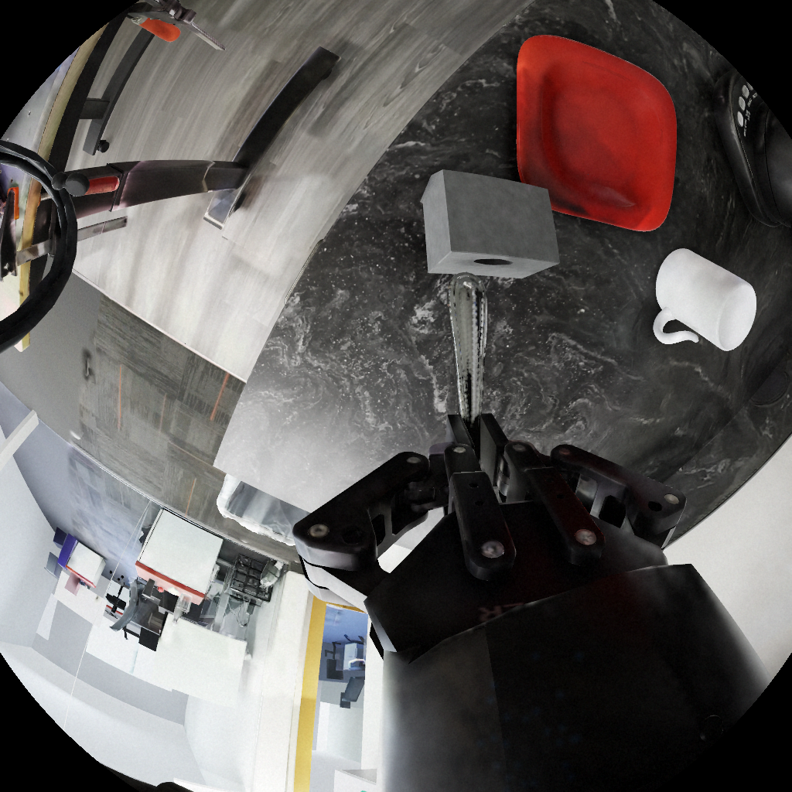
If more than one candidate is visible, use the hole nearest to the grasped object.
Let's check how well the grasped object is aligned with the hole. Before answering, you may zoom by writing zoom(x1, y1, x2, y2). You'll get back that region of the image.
zoom(360, 180, 570, 390)
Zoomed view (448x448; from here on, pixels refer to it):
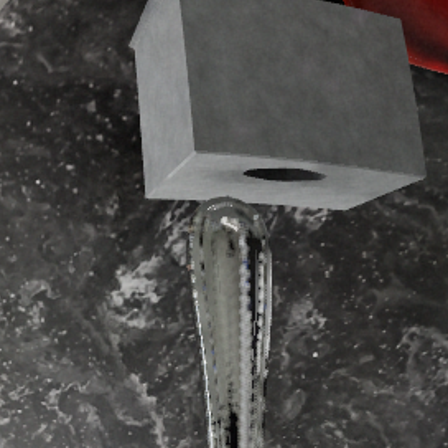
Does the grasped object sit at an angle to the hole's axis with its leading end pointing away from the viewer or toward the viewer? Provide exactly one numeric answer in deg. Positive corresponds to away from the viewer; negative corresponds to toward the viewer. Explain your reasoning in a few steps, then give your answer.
If it were straight, the grasped object would be seen about 76° from end-on
It's seen about 68° from end-on
Its tail end leans 76 - 68 = 8° toward the viewer, so its leading end points away from the viewer
Final answer: 8
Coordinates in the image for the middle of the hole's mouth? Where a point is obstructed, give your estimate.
(285, 174)
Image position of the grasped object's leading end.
(225, 198)
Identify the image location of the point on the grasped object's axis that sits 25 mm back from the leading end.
(231, 292)
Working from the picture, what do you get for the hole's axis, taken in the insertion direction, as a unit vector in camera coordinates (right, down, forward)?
[-0.05, -0.99, -0.11]
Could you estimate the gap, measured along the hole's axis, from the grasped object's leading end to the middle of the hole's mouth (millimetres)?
6.4
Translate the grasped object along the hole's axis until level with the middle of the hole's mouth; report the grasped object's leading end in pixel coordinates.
(223, 174)
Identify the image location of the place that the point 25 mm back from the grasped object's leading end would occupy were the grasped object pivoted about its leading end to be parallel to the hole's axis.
(232, 294)
